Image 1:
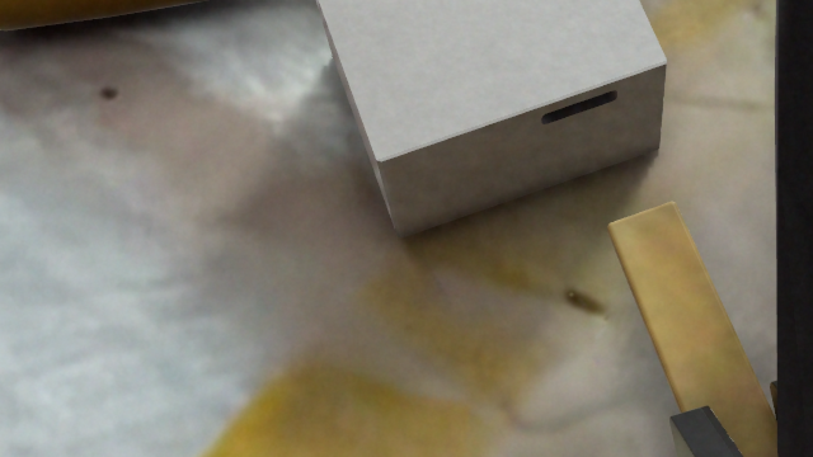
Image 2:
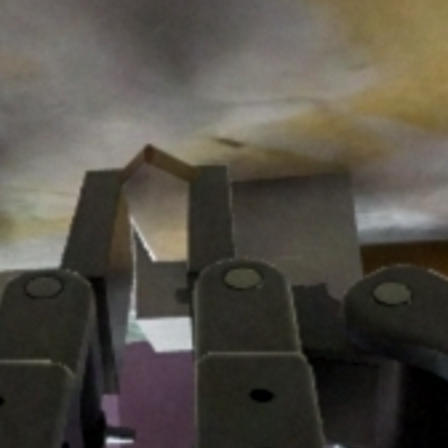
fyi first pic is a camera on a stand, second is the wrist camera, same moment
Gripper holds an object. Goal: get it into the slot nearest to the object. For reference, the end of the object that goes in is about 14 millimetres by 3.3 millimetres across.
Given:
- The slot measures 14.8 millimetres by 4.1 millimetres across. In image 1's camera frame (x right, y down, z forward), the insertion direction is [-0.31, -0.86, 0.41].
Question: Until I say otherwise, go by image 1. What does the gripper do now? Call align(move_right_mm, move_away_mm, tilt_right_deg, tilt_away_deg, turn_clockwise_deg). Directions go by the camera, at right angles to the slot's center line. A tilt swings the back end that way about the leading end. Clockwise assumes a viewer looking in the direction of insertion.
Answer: align(-2.4, -5.3, 0, 4, -1)
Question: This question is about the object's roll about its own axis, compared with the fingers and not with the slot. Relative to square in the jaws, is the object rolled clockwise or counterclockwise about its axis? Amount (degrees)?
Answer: 0 degrees
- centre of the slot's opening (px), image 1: (579, 107)
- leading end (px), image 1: (640, 213)
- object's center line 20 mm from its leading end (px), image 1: (681, 308)
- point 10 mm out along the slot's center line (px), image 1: (599, 152)
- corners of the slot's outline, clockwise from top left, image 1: (541, 115), (617, 89), (617, 99), (541, 125)
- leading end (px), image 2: (182, 253)
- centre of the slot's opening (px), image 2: (204, 295)
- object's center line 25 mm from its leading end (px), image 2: (173, 228)
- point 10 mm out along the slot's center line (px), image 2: (202, 285)
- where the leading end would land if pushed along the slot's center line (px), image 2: (190, 277)
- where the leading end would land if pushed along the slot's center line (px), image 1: (596, 113)
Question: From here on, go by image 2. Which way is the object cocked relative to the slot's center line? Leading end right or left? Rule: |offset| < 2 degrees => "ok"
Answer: ok
